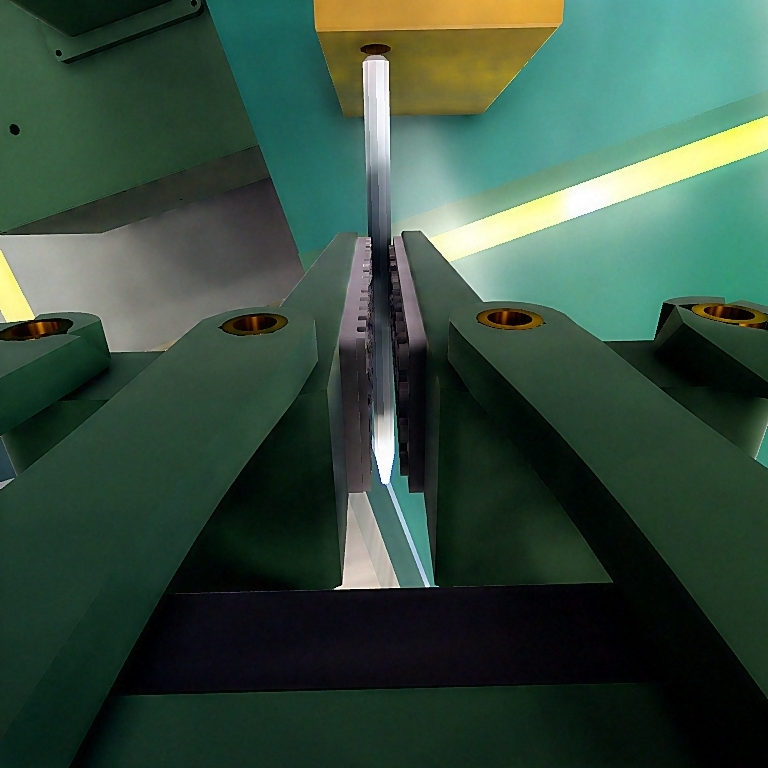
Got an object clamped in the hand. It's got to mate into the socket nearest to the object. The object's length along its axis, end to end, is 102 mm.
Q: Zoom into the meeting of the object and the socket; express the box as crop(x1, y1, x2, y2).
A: crop(210, 0, 460, 250)
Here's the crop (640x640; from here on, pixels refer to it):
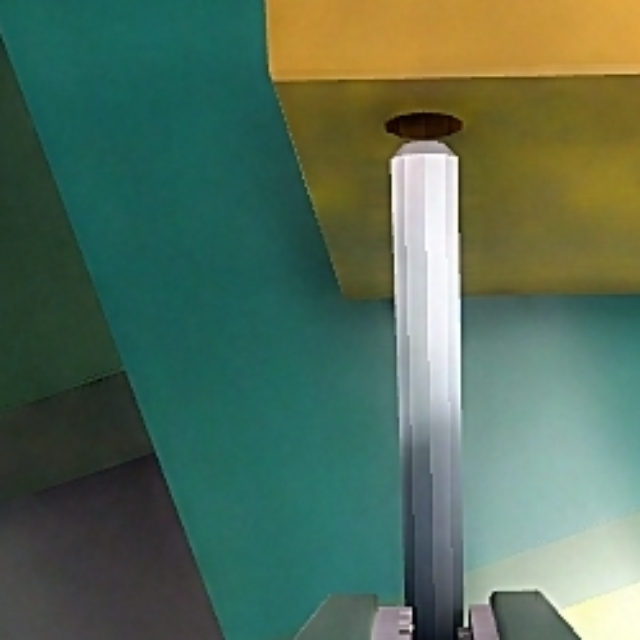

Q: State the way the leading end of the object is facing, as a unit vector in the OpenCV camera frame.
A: [-0.02, -0.92, -0.39]

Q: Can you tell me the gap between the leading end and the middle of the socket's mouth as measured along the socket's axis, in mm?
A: 2.6

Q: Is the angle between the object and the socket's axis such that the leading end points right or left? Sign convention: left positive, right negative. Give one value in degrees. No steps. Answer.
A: 0.2

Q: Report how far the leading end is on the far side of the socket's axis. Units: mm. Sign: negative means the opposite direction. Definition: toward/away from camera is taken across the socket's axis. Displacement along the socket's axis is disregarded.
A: -4.2

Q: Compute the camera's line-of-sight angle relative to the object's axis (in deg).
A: 80.6

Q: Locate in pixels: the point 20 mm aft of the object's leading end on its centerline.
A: [430, 419]

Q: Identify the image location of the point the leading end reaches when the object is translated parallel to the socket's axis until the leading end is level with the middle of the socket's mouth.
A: [423, 108]

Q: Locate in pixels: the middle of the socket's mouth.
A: [423, 126]

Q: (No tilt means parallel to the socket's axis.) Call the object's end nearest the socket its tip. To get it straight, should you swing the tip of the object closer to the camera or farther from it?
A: farther

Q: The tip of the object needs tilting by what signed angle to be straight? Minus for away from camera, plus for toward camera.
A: -6.3°
